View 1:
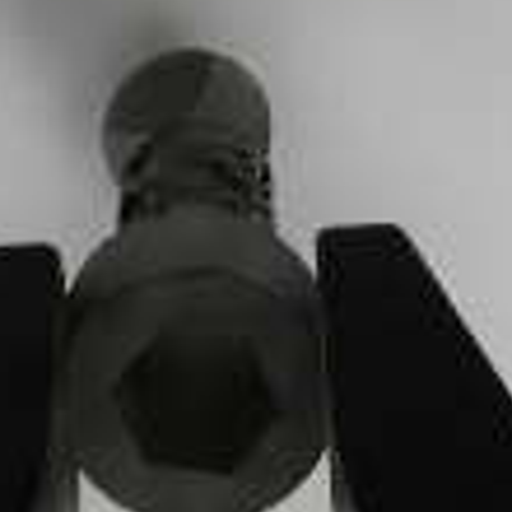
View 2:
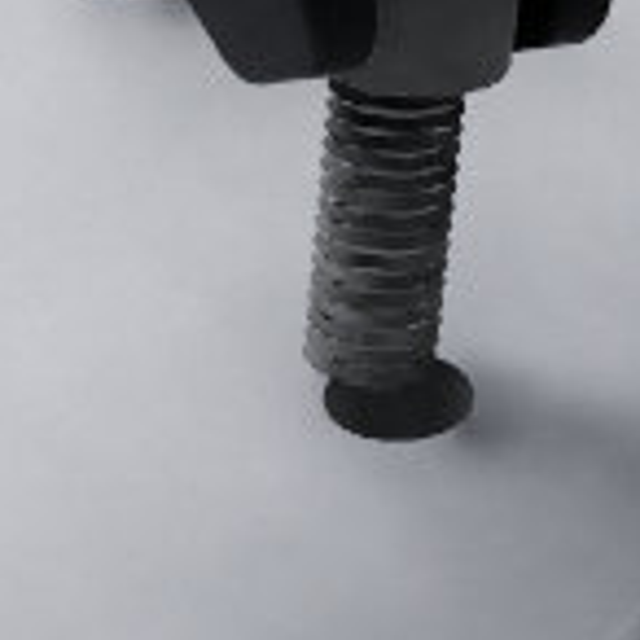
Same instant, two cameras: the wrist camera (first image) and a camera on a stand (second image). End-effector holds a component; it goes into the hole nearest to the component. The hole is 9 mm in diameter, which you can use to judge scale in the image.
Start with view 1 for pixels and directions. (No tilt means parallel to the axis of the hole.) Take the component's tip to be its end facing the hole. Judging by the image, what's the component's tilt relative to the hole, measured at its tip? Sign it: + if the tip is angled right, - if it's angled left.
13°
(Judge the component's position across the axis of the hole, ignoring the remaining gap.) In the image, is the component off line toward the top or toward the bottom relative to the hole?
Toward the bottom
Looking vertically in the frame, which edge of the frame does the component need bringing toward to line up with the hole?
The top edge
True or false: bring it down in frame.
False
